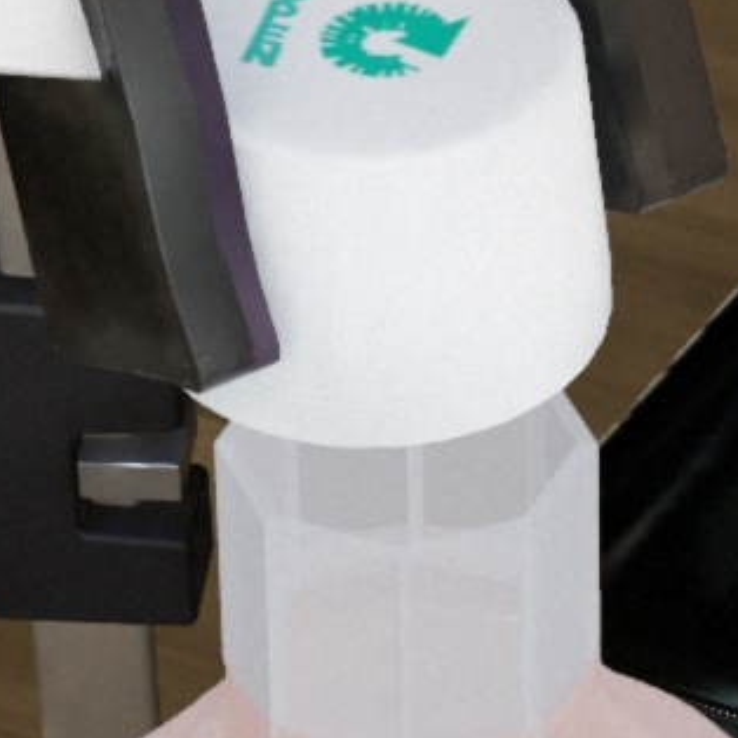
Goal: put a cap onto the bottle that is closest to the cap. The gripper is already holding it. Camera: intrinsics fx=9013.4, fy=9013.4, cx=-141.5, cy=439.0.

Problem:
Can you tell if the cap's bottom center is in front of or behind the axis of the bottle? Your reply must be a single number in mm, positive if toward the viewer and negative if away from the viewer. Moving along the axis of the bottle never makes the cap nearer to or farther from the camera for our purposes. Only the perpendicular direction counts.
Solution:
7
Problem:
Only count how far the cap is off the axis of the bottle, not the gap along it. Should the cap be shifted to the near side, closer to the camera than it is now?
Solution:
No
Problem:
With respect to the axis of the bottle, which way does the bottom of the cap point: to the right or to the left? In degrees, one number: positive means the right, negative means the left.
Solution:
0
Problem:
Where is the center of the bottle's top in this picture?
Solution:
(405, 443)
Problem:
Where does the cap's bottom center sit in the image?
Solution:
(377, 308)
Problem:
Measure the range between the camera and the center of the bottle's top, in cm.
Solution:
64.9 cm
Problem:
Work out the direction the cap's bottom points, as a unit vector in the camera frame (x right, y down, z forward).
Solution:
[0.06, 0.79, 0.61]
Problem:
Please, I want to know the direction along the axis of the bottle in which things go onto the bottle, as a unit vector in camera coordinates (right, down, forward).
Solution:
[0.06, 0.80, 0.60]
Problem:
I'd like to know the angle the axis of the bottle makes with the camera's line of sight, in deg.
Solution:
53
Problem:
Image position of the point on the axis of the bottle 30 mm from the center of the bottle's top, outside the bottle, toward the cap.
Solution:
(396, 100)
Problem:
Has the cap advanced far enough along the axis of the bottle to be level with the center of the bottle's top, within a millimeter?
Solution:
No
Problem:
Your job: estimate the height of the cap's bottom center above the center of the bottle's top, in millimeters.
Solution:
17
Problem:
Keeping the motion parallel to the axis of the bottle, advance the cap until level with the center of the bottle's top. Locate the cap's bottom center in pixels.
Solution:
(383, 503)
